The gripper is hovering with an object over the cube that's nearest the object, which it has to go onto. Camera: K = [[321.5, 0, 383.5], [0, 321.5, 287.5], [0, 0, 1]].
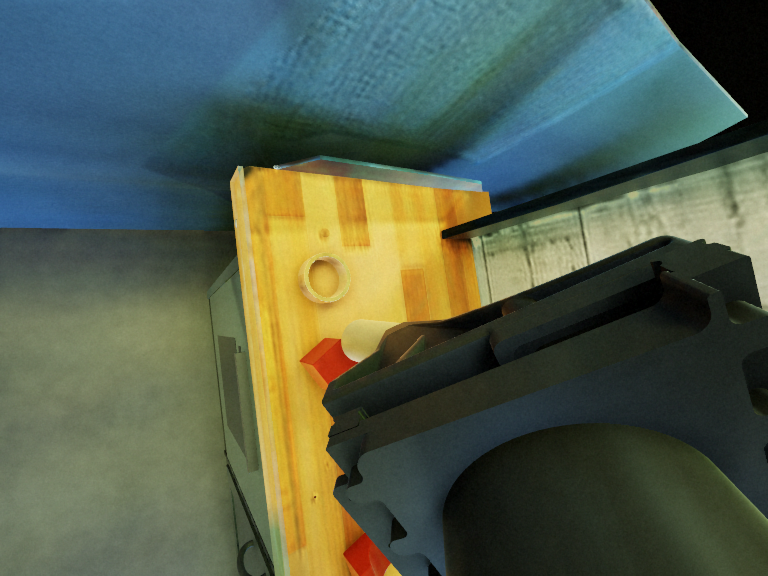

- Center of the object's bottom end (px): (359, 340)
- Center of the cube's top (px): (338, 366)
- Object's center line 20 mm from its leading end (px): (374, 343)
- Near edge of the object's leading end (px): (341, 337)
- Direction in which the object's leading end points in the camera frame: [-0.53, 0.04, 0.85]
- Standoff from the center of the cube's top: 20.6 mm
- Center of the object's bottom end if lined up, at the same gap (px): (351, 369)
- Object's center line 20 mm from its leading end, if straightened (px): (374, 340)
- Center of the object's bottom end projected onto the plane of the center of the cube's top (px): (346, 339)
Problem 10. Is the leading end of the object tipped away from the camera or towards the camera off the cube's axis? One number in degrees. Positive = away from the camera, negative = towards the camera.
0
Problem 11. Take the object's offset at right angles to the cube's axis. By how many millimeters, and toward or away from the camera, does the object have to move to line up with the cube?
2.8 mm toward the camera.
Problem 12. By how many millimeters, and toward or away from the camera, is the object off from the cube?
2.8 mm away from the camera.
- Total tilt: 4°
